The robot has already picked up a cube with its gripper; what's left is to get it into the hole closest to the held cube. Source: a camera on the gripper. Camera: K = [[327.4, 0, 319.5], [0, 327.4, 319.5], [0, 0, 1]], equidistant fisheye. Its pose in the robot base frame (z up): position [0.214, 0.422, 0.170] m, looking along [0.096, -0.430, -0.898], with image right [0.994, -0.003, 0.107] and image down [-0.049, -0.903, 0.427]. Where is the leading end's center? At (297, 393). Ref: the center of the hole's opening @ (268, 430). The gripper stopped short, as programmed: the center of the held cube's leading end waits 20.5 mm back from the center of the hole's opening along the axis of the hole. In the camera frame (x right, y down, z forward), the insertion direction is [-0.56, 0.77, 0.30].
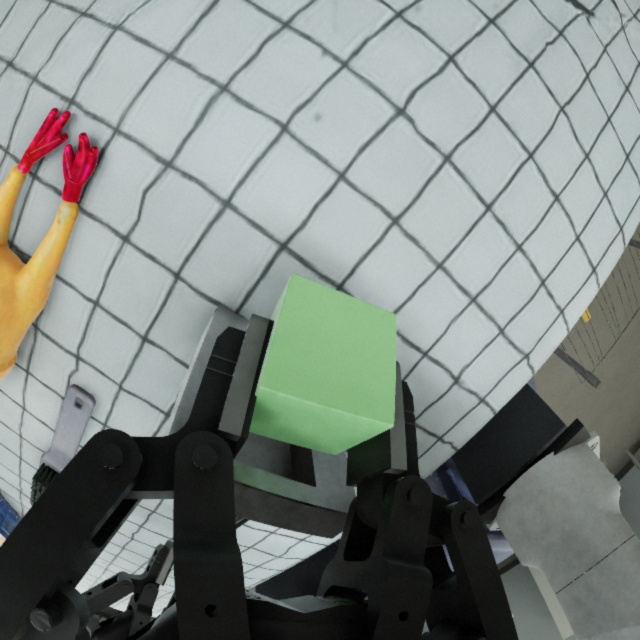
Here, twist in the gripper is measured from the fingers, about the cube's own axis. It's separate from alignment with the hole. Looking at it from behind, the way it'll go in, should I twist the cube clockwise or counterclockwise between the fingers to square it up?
counterclockwise
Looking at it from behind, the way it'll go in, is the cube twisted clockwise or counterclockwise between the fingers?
clockwise
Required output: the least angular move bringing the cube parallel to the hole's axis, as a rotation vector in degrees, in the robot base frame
[-24, 17, -12]
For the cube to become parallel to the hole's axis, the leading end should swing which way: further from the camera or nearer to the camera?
nearer
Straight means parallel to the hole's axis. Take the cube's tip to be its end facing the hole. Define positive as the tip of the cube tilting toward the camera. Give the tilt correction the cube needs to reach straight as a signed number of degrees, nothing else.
32
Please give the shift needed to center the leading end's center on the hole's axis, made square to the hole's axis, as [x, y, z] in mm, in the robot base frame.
[0.2, -0.2, 0.1]
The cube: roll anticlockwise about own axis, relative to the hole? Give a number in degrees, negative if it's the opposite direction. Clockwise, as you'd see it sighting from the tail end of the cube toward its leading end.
-1
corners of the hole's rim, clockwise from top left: (229, 377), (307, 413), (316, 487), (215, 451)
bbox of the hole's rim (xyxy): [215, 377, 316, 487]
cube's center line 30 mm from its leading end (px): (332, 354)
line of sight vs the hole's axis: 52 degrees
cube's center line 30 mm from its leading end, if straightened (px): (348, 327)
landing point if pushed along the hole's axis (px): (268, 429)
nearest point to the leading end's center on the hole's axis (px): (297, 393)
